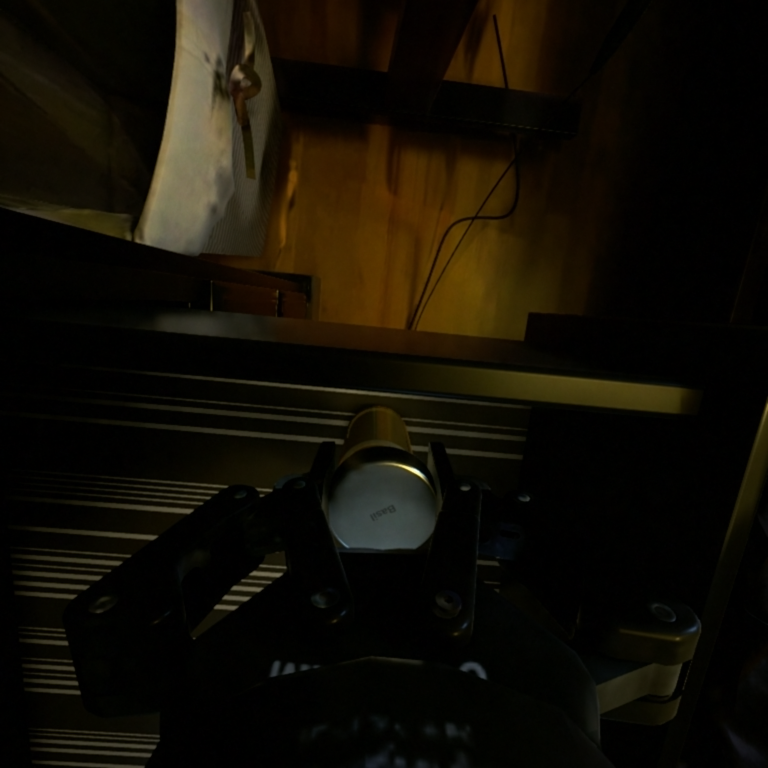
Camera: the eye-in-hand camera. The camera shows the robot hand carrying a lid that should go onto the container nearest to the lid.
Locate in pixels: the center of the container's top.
(376, 479)

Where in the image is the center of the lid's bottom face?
(382, 493)

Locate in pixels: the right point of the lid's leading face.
(435, 492)

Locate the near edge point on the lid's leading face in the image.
(381, 445)

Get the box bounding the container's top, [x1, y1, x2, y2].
[337, 442, 416, 516]

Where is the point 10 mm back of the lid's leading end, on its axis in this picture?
(382, 507)

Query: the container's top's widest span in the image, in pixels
79 px

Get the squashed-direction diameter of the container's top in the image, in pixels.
73 px

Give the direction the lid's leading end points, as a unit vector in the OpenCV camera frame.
[-0.02, -0.30, 0.95]

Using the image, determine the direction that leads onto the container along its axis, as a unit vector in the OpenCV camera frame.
[-0.02, -0.20, 0.98]

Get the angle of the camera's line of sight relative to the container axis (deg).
25°

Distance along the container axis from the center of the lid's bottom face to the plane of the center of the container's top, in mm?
42.0 mm

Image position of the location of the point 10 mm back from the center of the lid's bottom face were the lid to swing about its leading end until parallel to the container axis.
(382, 505)

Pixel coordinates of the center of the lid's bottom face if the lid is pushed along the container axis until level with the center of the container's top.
(381, 455)

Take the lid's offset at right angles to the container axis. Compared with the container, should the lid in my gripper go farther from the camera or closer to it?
It should go farther from the camera.

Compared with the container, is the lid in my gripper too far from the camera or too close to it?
It's too close to the camera.

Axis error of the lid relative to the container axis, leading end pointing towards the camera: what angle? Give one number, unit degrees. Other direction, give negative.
6

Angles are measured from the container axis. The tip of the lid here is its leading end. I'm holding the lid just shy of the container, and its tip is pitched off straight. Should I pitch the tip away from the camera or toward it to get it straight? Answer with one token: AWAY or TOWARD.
AWAY

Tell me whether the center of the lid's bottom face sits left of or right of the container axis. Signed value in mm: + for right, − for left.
2.6

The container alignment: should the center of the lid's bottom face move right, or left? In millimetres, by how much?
left, 2.6 mm
